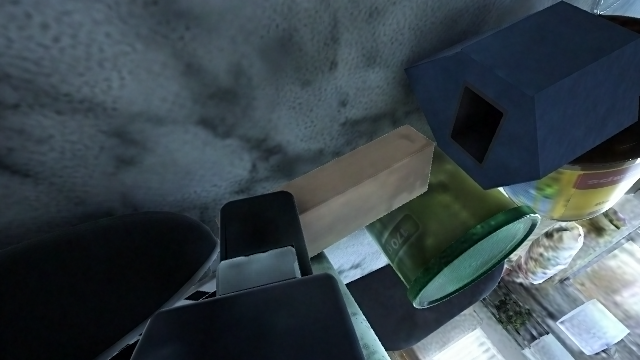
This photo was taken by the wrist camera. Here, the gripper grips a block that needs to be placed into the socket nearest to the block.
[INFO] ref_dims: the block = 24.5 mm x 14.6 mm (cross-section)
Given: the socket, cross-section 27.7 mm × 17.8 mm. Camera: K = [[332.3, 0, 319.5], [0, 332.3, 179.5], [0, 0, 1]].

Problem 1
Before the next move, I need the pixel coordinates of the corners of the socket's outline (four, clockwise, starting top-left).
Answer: [465, 85], [503, 113], [481, 164], [450, 137]

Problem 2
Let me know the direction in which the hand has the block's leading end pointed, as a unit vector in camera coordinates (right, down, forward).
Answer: [0.86, -0.43, 0.28]

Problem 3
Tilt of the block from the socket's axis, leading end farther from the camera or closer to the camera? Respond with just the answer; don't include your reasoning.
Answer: Farther

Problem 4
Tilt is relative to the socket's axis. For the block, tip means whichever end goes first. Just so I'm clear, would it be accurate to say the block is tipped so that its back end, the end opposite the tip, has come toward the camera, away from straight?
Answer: Yes

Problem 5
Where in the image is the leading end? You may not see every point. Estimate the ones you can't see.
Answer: [417, 158]

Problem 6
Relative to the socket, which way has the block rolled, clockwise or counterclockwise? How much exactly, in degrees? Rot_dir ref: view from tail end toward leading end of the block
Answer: 8° counterclockwise

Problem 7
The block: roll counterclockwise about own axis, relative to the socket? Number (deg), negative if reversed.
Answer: +8

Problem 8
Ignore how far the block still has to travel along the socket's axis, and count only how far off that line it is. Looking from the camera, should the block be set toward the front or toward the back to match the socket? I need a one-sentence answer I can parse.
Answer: It should be set toward the front.

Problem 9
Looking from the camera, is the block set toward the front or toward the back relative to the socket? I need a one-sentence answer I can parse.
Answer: It is set toward the back.

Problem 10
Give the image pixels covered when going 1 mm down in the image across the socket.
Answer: 2.6

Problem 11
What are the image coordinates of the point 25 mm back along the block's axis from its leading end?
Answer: [364, 186]

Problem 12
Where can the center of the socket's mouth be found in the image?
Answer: [473, 126]

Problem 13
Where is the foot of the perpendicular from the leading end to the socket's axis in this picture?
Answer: [423, 153]

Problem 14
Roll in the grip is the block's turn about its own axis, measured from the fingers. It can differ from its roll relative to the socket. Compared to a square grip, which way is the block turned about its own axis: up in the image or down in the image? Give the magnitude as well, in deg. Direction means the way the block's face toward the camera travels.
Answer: 1° down

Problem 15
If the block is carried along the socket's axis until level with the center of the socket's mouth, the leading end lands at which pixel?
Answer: [465, 132]

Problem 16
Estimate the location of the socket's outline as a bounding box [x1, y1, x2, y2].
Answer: [450, 85, 503, 164]
